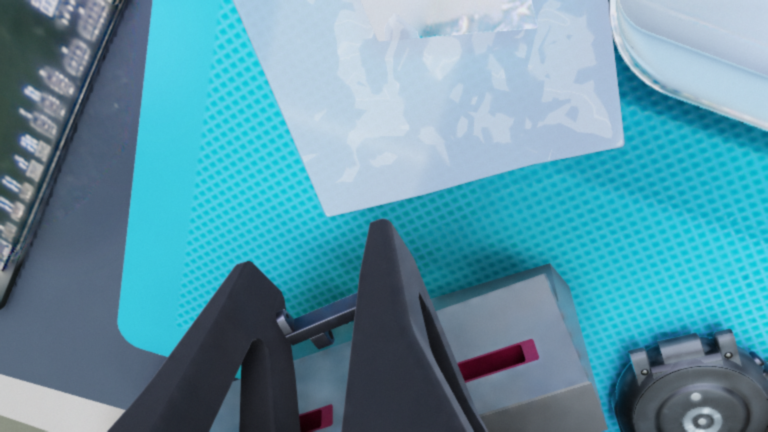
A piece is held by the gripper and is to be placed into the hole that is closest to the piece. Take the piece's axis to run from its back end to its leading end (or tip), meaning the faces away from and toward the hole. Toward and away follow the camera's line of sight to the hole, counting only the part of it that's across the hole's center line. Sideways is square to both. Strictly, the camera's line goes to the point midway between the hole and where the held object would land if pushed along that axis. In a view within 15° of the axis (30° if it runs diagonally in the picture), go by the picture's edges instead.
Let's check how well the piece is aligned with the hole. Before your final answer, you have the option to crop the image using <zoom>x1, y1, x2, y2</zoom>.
<zoom>180, 22, 590, 432</zoom>
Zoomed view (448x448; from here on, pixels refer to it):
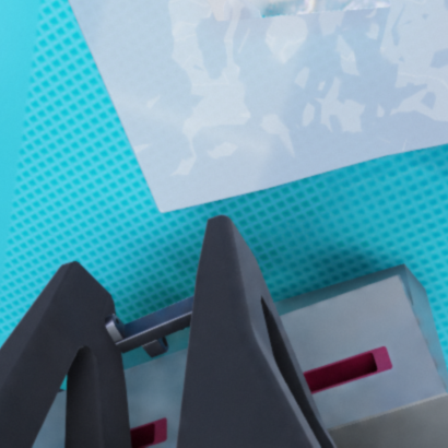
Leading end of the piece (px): (198, 336)
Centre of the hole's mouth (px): (310, 382)
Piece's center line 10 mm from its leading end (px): (174, 303)
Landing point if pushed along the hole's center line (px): (241, 398)
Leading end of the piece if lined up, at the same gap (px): (273, 315)
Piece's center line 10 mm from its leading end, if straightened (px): (175, 303)

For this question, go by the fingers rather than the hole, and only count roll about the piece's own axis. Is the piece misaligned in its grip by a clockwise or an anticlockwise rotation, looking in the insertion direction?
Anticlockwise

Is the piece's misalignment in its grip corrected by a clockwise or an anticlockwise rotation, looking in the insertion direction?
Clockwise

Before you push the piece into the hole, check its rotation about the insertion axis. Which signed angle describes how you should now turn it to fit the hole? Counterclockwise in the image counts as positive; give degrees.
-3°

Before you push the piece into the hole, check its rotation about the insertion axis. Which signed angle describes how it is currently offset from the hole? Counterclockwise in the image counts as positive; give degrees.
+3°

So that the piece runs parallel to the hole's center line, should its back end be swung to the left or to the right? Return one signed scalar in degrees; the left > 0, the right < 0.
-1

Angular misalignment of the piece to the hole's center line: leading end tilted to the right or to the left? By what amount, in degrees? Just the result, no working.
Right, 1°

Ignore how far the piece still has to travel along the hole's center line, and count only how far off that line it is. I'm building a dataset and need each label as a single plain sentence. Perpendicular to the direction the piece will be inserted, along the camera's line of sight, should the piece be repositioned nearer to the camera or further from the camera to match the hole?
It should be repositioned nearer to the camera.

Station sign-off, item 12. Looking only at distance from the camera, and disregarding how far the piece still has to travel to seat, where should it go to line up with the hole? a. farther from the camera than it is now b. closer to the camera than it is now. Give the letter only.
b
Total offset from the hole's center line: 15.4 mm
